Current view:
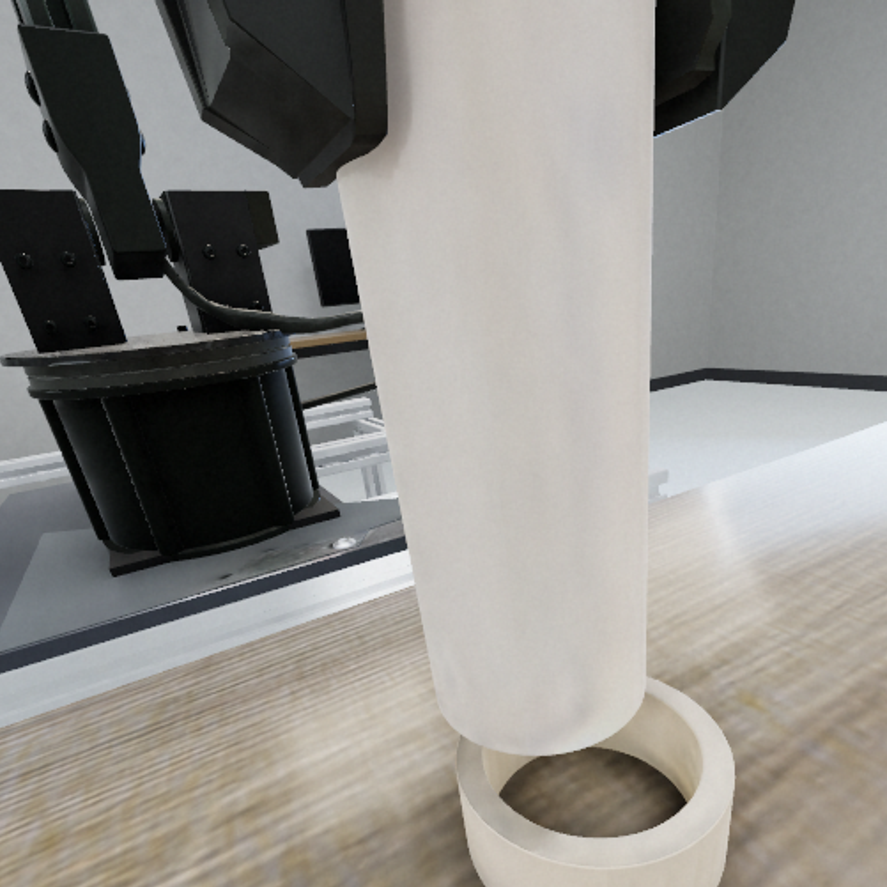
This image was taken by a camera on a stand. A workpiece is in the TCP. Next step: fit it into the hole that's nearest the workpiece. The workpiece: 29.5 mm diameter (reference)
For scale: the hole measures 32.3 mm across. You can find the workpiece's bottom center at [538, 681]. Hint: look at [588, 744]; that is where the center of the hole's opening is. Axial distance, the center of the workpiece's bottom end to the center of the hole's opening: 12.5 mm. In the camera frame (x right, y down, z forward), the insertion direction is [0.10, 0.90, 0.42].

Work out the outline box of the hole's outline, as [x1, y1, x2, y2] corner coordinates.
[483, 679, 701, 836]
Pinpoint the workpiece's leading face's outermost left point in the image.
[438, 684]
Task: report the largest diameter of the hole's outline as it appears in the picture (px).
218
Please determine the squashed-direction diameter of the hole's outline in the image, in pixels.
155
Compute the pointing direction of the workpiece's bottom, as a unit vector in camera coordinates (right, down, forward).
[0.11, 0.89, 0.44]
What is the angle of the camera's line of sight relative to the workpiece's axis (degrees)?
52
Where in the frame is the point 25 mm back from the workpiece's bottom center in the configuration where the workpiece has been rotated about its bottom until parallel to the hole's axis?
[526, 518]
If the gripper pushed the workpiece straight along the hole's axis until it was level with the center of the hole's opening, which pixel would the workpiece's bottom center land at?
[543, 747]
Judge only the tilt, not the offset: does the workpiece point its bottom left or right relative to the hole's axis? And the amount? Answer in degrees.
1 degree right
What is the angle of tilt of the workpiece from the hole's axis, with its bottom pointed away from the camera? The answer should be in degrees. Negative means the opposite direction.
1
